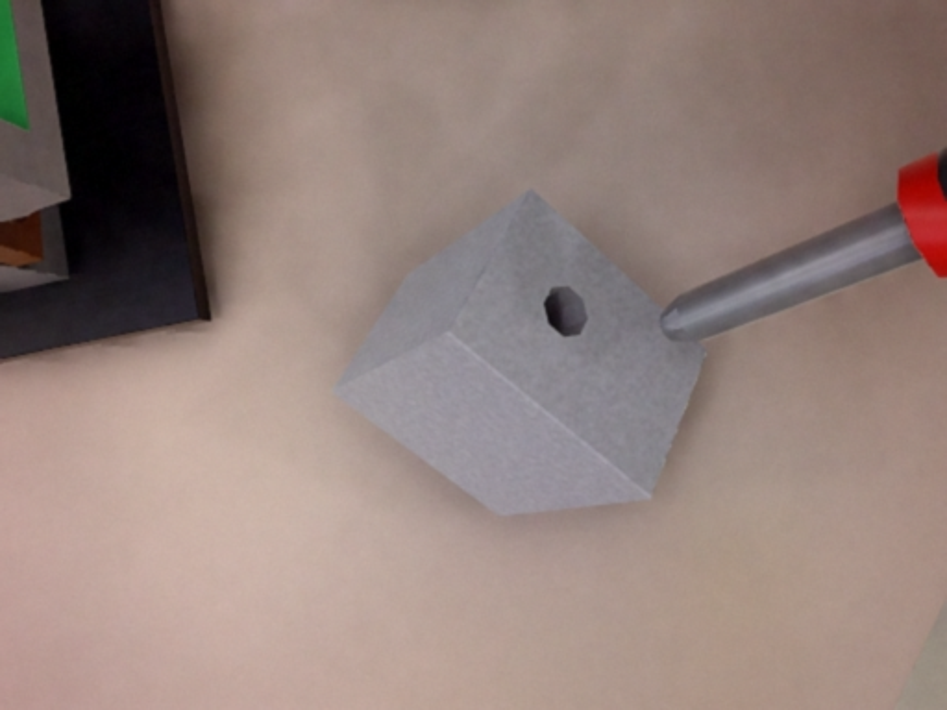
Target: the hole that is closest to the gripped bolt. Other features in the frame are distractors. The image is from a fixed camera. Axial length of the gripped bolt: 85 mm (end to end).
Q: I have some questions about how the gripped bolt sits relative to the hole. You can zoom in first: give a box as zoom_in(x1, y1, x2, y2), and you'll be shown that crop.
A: zoom_in(430, 160, 810, 540)
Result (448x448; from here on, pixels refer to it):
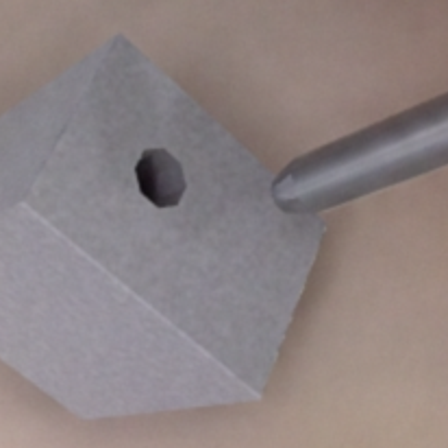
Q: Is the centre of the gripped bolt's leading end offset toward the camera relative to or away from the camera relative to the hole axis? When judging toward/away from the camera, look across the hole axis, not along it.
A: Away
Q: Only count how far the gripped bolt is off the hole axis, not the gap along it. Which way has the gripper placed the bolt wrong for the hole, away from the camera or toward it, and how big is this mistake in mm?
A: Away from the camera, 3.5 mm.
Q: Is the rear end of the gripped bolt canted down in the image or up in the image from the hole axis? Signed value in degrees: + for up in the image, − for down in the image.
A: 1
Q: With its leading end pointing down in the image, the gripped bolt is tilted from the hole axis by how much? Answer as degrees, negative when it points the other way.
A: 1
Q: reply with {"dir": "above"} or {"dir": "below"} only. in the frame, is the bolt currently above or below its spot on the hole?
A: {"dir": "below"}
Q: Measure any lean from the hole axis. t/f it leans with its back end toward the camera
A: false
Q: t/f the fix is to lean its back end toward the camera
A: true
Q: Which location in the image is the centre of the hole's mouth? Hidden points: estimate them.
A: (161,177)
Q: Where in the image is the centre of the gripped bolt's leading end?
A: (281,196)
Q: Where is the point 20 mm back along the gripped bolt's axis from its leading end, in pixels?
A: (410,144)
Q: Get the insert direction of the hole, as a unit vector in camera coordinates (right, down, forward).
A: [-0.51, 0.23, 0.83]
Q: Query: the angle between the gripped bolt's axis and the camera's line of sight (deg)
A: 58°
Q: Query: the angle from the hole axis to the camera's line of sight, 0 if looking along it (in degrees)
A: 41°
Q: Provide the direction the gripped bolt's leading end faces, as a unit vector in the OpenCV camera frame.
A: [-0.64, 0.30, 0.71]
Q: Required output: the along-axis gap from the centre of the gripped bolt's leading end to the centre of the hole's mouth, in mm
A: 18.1 mm
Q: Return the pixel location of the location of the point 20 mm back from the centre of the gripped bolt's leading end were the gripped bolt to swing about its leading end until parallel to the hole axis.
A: (396,154)
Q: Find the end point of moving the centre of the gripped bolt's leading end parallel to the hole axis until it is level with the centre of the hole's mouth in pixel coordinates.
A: (198,226)
